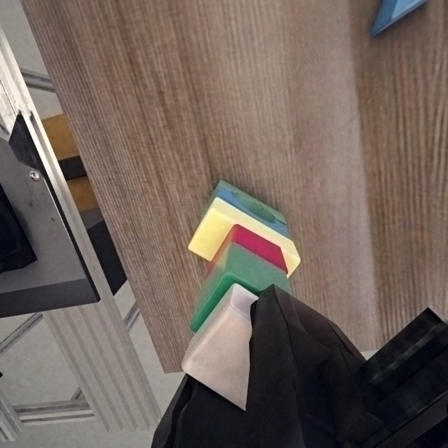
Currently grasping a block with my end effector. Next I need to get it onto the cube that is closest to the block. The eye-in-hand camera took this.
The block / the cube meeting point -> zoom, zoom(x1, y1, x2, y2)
zoom(140, 200, 380, 440)
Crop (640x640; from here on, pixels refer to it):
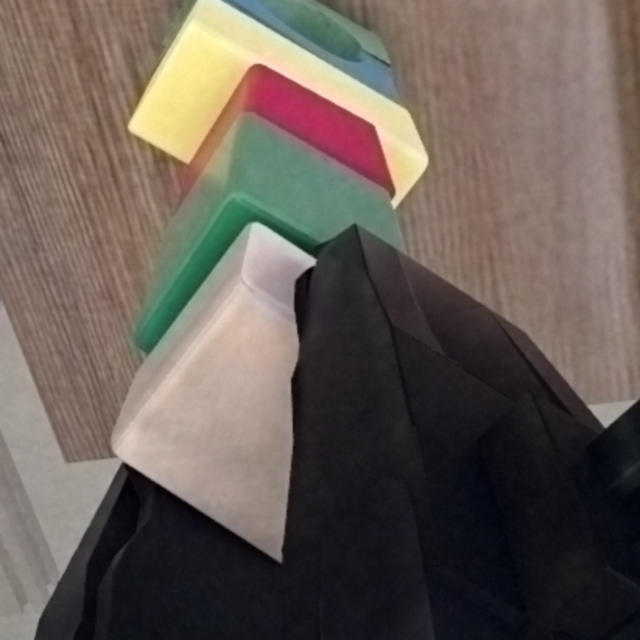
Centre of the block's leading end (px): (288, 357)
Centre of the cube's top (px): (271, 324)
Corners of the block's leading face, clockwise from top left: (252, 213), (453, 345), (321, 487), (136, 368)
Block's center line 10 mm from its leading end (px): (283, 412)
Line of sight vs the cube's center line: 39 degrees
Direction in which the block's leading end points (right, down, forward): [0.15, -0.26, 0.95]
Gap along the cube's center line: 0.3 cm
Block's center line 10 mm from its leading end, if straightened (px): (288, 417)
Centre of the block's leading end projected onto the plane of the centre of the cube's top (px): (288, 341)
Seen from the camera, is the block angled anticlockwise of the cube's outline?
No
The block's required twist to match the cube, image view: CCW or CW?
CCW
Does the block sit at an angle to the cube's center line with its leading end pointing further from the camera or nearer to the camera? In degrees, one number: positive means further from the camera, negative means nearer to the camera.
4
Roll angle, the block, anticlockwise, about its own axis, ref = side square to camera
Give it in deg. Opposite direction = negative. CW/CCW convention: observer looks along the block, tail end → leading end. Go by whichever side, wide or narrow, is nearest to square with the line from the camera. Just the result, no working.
-29
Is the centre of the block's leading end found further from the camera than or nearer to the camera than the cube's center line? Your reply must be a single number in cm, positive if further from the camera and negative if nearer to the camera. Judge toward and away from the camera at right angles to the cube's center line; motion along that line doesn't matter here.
0.3
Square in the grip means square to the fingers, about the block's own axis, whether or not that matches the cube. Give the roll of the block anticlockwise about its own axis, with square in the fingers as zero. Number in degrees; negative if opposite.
1
